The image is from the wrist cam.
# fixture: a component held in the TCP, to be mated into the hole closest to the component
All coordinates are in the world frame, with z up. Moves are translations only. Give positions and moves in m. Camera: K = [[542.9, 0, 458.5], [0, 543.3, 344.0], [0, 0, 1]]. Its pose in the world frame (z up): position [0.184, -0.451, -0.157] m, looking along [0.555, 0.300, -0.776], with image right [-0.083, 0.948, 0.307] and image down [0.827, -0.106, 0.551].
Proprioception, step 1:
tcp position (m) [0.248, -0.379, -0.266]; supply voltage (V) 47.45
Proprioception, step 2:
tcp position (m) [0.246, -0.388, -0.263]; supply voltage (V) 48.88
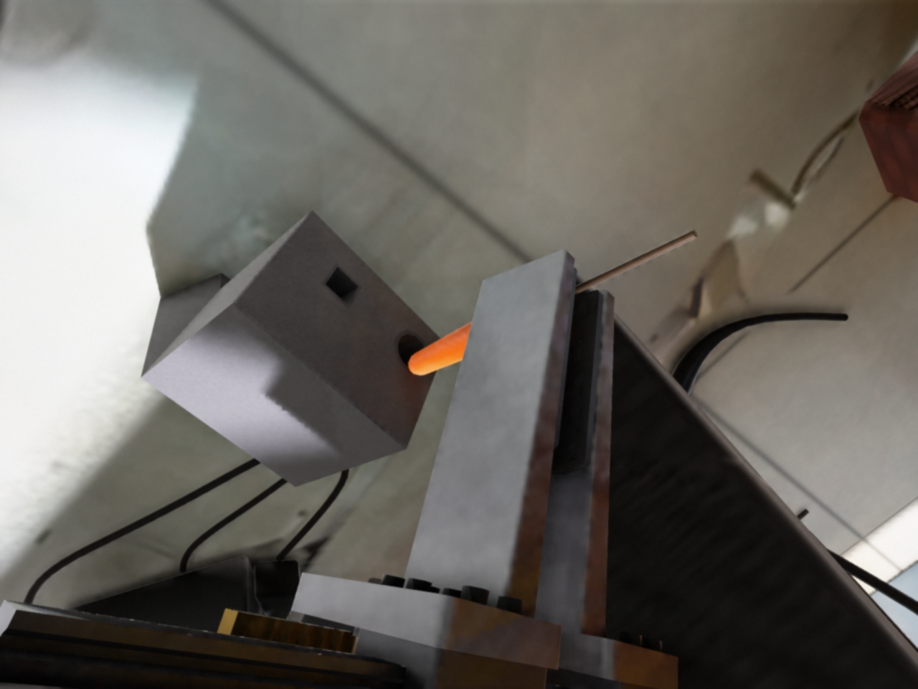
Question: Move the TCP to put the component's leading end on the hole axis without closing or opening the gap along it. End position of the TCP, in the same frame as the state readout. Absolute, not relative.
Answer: [0.244, -0.386, -0.268]
